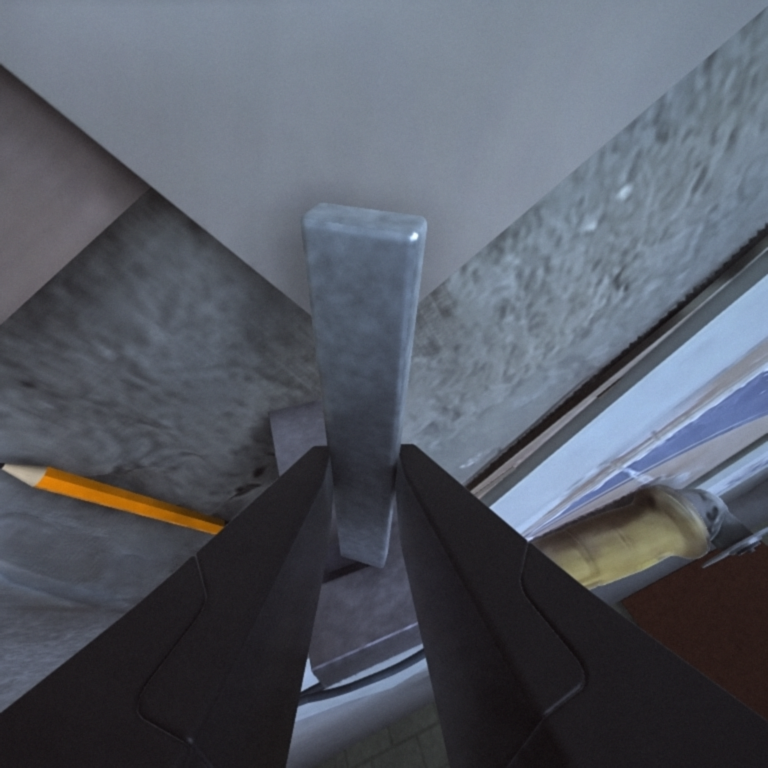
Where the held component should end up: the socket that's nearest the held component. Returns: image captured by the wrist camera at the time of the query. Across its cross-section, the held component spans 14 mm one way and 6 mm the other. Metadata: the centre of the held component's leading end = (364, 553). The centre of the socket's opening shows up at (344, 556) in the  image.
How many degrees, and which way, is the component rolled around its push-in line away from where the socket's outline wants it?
36° clockwise.

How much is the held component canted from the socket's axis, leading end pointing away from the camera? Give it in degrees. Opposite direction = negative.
1

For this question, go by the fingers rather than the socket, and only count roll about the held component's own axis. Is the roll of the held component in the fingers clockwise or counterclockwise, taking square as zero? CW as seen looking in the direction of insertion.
clockwise

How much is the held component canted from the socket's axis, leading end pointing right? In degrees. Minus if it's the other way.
-1

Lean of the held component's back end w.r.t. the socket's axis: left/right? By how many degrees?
1° right

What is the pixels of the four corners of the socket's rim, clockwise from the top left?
(311, 550), (367, 531), (377, 563), (319, 585)

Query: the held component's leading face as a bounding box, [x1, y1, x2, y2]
[339, 537, 388, 570]

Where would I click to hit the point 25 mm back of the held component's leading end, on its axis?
(364, 516)

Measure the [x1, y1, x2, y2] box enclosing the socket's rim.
[311, 531, 377, 585]

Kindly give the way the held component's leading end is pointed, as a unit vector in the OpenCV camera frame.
[-0.04, 0.72, 0.69]

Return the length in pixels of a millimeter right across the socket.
3.2

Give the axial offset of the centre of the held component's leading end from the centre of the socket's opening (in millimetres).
2.2

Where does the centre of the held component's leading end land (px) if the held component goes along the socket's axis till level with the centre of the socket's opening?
(364, 556)

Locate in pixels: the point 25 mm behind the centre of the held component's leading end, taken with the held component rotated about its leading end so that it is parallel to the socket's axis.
(361, 515)
